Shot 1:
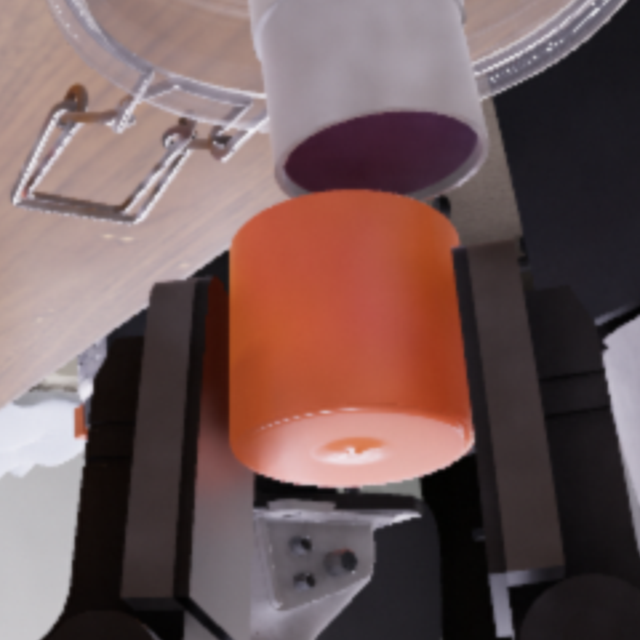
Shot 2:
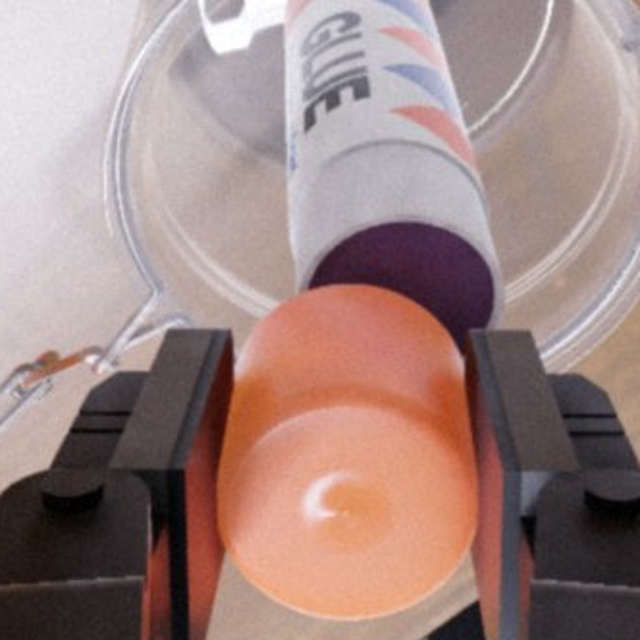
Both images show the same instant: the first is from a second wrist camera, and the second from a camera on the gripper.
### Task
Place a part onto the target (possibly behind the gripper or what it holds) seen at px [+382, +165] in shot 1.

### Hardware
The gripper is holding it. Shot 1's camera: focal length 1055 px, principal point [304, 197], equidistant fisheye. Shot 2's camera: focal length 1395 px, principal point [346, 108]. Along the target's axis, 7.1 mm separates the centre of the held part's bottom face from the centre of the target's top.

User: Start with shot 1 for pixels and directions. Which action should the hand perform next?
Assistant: Tilt the part's rear end 4 deg right and 7 deg to the far side, pivoting on its leading end. Move the part 5.9 mm right and 7.2 mm to the near side. Then push it straight on.
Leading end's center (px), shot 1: [344, 253]
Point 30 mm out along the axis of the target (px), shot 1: [423, 417]
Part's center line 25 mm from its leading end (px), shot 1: [354, 453]
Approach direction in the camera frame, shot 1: [-0.11, -0.89, 0.45]
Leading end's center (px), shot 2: [350, 390]
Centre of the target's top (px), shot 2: [401, 307]
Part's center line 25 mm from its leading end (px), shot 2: [346, 513]
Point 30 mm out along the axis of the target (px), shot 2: [426, 471]
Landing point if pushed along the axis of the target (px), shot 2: [347, 355]
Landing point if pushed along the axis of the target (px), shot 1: [336, 200]

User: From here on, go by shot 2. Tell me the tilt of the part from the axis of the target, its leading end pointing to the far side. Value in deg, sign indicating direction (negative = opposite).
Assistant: 8

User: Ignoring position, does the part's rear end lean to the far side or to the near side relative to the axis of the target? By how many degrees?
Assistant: Near side, 8 deg
